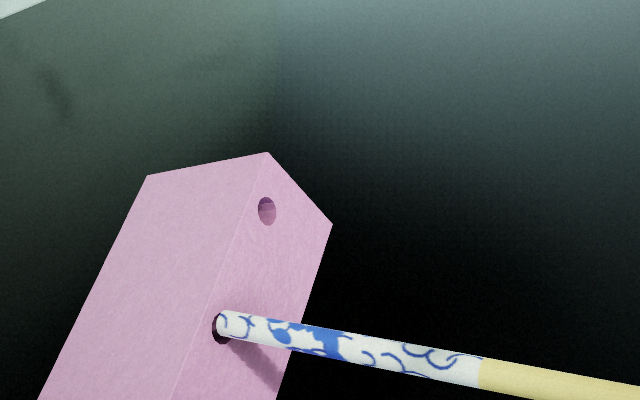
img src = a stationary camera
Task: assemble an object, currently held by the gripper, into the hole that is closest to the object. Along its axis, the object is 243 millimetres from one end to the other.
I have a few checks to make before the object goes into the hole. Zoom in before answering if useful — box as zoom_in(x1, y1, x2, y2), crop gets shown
zoom_in(190, 260, 310, 380)
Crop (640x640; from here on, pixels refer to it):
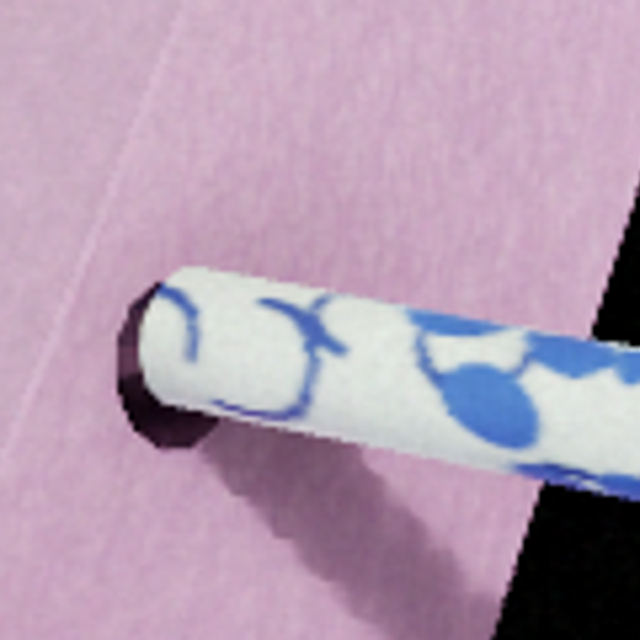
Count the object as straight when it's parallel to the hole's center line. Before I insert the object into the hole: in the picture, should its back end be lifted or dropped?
Lifted
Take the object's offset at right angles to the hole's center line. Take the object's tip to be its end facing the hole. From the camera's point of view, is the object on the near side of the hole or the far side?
The near side.
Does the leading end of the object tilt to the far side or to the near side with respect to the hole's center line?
Near side
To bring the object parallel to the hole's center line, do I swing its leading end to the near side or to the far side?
Far side
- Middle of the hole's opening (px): [173, 365]
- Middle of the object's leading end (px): [171, 333]
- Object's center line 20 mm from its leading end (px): [496, 396]
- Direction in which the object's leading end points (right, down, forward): [-0.86, -0.08, 0.50]
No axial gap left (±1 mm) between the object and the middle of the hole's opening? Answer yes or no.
Yes
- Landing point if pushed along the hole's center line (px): [160, 333]
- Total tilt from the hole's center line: 13 deg
